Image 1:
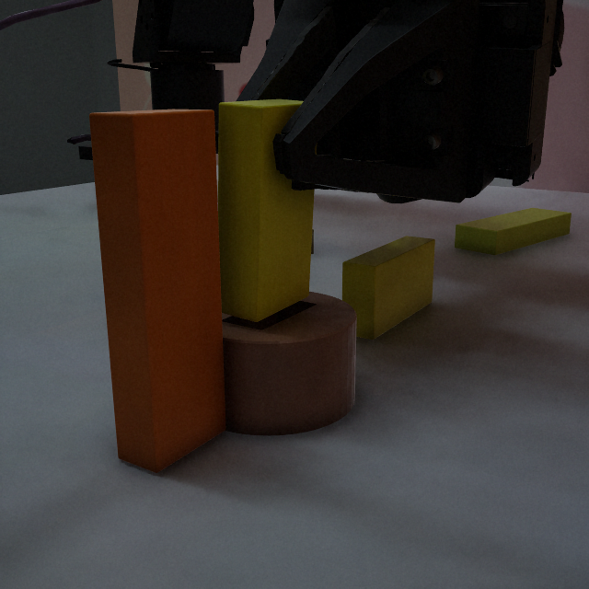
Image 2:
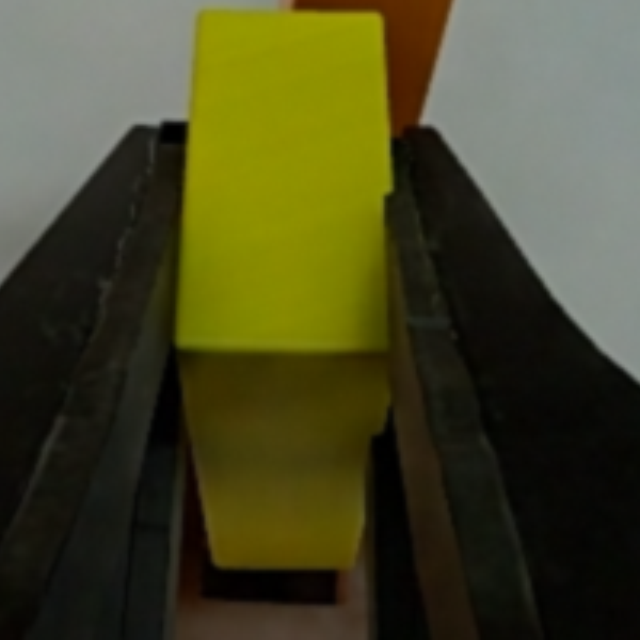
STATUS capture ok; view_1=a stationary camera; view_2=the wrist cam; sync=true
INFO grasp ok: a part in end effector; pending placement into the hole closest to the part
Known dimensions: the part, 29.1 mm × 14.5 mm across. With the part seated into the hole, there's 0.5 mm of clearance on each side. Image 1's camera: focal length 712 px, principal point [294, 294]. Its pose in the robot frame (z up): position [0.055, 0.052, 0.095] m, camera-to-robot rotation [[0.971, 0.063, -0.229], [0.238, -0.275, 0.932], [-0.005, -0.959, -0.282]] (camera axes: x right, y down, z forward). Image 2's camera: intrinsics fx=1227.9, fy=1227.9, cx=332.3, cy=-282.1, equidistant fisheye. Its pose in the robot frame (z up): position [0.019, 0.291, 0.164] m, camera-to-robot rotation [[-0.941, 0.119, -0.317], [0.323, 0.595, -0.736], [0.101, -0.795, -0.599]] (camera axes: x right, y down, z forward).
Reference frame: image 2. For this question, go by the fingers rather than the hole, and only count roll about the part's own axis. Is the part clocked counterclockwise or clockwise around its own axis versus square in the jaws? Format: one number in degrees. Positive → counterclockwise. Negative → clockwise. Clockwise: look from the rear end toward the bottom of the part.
1
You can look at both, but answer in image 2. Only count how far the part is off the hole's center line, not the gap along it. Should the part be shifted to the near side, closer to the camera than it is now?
Yes
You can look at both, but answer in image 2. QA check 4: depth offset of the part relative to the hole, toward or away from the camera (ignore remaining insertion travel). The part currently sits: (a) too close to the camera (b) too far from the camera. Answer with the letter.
b
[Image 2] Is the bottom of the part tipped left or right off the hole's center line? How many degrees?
Right, 4 degrees
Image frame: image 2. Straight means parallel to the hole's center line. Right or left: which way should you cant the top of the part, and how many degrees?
Right, 4 degrees
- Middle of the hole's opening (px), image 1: [270, 312]
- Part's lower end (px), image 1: [264, 304]
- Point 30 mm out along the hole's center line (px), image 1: [269, 215]
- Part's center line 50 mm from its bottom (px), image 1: [269, 136]
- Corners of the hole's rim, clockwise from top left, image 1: [219, 320], [277, 296], [317, 304], [262, 330]
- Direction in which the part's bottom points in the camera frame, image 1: [-0.04, 0.94, 0.32]
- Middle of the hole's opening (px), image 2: [278, 476]
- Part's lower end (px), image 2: [283, 447]
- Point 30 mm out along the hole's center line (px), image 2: [300, 380]
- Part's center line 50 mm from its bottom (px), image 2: [287, 229]
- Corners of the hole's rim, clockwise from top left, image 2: [216, 352], [350, 361], [347, 606], [199, 598]
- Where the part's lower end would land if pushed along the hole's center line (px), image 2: [281, 455]
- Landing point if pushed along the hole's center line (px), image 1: [264, 314]
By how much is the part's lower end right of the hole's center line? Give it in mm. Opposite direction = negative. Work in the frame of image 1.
-1.7
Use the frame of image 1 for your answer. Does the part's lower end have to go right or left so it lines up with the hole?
Right
